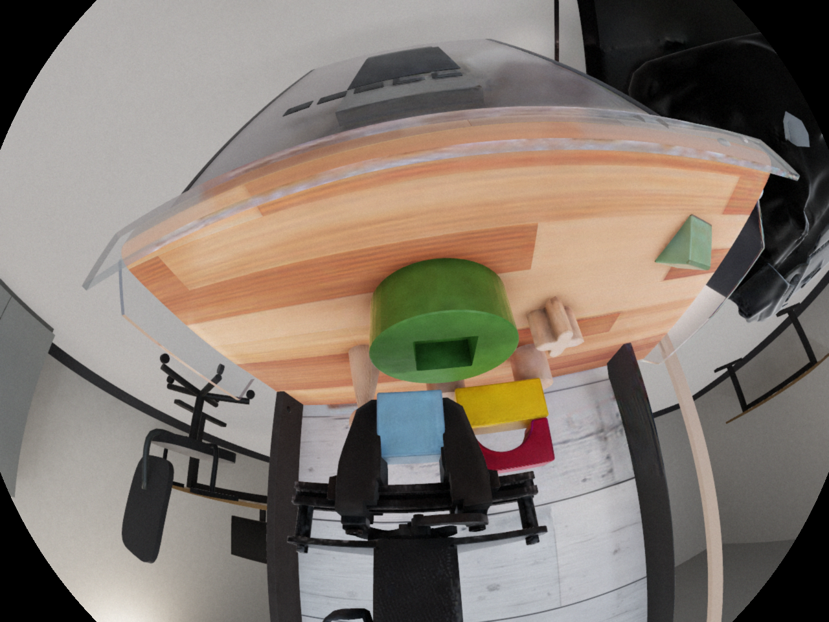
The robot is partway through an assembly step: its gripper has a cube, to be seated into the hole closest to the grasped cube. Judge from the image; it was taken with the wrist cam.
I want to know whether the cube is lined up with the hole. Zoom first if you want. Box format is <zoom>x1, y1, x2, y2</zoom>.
<zoom>330, 310, 560, 540</zoom>
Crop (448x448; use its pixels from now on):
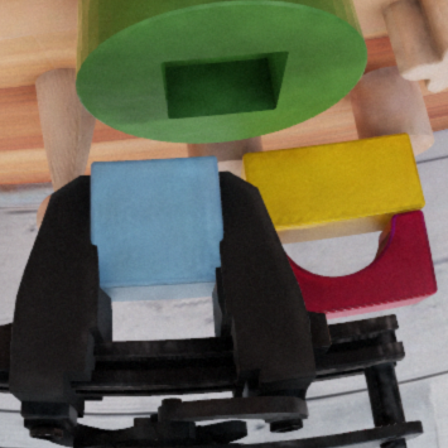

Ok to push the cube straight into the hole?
Not yet. Move the cube 19.1 mm right. Then push it straight in.

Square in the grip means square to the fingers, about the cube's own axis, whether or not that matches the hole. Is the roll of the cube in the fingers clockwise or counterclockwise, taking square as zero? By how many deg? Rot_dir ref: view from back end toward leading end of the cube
0°
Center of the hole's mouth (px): (223,88)
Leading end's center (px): (156,179)
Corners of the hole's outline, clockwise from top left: (160,62), (289,50), (275,109), (168,119)
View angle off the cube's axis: 71°
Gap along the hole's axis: 23.5 mm
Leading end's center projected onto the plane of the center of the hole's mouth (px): (152,95)
